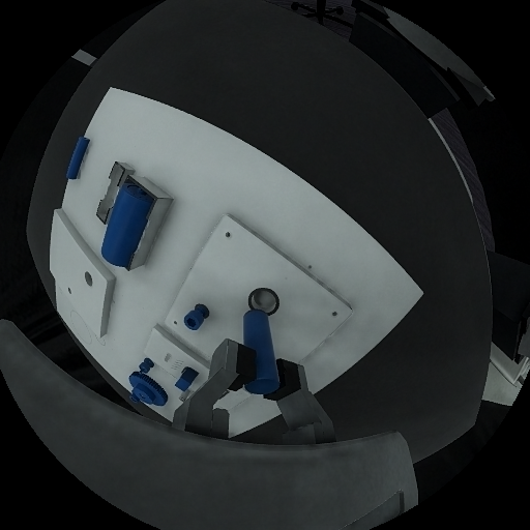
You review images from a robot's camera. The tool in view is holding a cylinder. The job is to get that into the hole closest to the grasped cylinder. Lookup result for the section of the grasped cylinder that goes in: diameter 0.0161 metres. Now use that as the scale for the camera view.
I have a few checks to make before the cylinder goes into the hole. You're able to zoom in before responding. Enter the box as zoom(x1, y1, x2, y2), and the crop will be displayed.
zoom(150, 270, 320, 440)
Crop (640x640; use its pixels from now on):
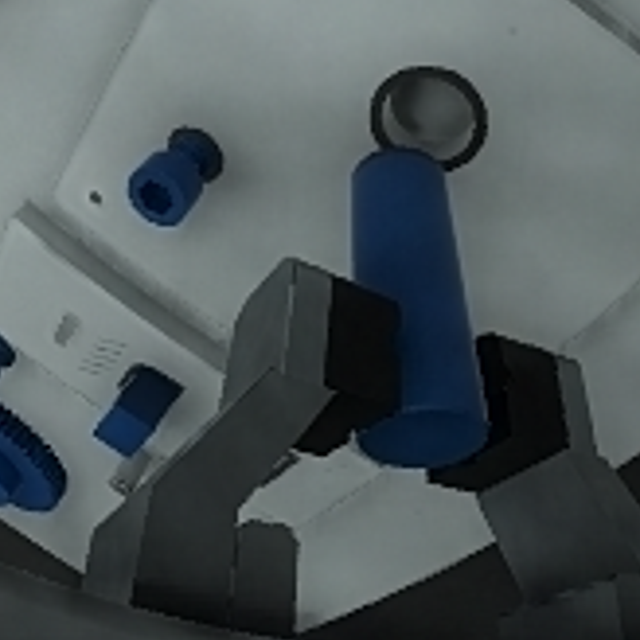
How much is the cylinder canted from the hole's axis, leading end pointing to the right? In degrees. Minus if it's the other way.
-15
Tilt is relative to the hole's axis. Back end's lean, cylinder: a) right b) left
a
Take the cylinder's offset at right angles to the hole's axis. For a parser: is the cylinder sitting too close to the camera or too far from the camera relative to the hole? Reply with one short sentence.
It is too far from the camera.
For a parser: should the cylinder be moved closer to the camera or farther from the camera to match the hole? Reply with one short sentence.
It should be moved closer to the camera.
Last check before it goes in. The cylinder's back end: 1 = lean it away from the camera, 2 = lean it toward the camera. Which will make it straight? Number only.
2
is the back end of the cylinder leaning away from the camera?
yes
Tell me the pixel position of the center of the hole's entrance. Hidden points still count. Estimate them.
(427, 120)
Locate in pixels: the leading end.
(398, 181)
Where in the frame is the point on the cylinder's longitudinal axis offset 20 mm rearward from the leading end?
(405, 268)
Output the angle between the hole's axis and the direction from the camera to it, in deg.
27
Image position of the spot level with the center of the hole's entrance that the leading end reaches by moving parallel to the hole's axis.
(412, 143)
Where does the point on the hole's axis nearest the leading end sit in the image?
(415, 158)
